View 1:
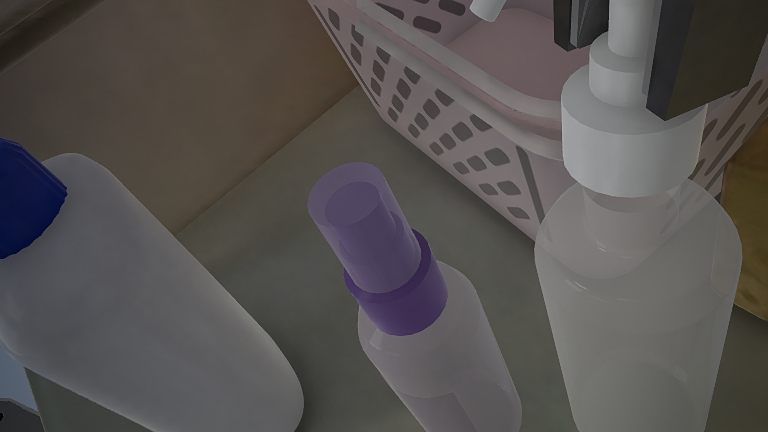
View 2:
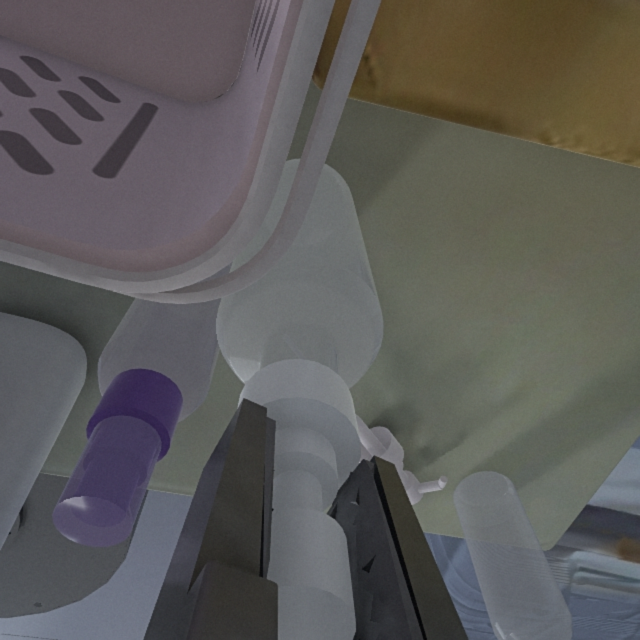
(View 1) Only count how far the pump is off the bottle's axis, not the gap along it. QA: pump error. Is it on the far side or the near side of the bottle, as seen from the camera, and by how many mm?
Far side, 0.7 mm

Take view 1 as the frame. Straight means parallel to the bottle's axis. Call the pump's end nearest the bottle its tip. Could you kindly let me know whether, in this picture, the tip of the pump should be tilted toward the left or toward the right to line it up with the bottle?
The tip should be tilted toward the right.

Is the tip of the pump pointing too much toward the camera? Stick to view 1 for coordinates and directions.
Yes

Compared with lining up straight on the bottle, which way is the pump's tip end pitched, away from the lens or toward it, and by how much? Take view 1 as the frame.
Toward the lens, 6°
